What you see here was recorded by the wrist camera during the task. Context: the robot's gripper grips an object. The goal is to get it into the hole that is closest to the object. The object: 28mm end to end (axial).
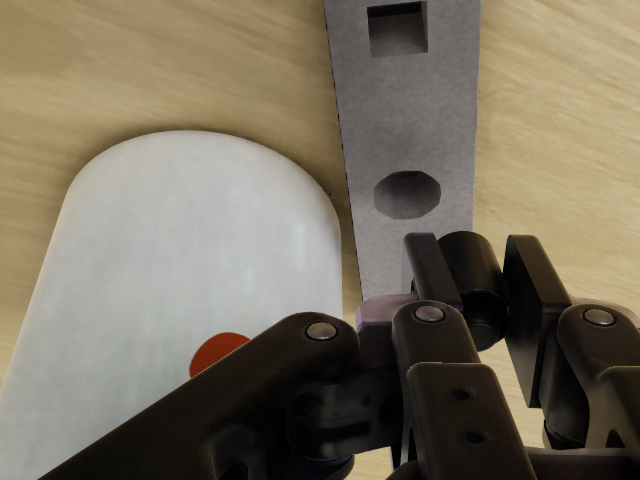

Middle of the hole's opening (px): (406, 195)
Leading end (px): (460, 256)
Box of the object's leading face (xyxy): [427, 229, 493, 281]
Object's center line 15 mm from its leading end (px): (468, 297)
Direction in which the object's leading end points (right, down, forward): [0.03, -0.60, 0.80]
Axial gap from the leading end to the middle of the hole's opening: 25 mm
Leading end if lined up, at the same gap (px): (414, 266)
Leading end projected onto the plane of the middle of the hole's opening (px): (449, 185)

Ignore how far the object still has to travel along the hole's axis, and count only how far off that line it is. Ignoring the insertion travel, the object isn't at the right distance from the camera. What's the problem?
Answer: It's too close to the camera.

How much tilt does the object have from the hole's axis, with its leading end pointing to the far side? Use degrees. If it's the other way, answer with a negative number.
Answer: +11

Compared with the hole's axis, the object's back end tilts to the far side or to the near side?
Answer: Near side
